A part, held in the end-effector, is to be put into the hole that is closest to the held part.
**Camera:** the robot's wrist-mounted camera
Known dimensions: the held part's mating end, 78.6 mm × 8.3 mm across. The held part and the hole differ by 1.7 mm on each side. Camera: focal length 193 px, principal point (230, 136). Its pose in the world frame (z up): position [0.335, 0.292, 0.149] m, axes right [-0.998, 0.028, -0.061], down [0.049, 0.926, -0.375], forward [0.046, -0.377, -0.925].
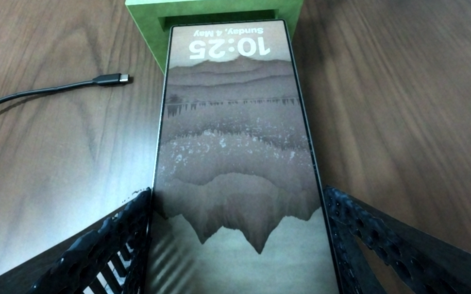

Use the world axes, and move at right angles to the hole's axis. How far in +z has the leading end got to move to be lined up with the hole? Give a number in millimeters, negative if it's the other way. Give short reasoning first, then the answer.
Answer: Move right ≈ -7.2 mm, along [-1.00, 0.00, -0.07]
Move away from the camera ≈ -1.5 mm, along [0.07, 0.00, -1.00]
z: -7.2 × -0.07 + -1.5 × -1.0 = 2.0 mm
Answer: 2.0
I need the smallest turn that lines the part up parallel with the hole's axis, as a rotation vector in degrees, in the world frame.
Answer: [0, 0, 0]
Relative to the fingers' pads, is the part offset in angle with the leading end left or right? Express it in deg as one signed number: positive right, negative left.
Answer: 1
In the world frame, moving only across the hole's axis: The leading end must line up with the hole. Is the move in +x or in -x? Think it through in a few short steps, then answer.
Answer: Move right ≈ -7.2 mm, along [-1.00, 0.00, -0.07]
Move away from the camera ≈ -1.5 mm, along [0.07, 0.00, -1.00]
x: -7.2 × -1.0 + -1.5 × 0.07 = 7.1 mm
Answer: +x
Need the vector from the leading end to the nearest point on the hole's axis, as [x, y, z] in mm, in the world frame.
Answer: [7.0, 0.0, 2.1]
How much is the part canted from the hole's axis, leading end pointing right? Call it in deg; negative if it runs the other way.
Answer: 0
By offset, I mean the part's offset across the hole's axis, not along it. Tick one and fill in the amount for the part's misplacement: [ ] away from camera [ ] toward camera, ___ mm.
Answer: Away from camera, 1.5 mm
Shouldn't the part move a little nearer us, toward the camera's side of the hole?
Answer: Yes
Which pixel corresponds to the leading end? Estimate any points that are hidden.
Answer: (228, 26)
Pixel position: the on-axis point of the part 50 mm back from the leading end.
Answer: (230, 85)
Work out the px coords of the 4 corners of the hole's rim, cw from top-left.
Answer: (157, 17), (279, 8), (276, 25), (163, 32)
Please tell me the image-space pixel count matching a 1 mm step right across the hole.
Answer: 1.4
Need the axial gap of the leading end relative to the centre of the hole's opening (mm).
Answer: 3.3 mm
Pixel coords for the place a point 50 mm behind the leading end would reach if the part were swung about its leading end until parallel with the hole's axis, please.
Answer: (231, 85)
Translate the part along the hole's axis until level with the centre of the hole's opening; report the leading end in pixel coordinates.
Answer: (228, 23)
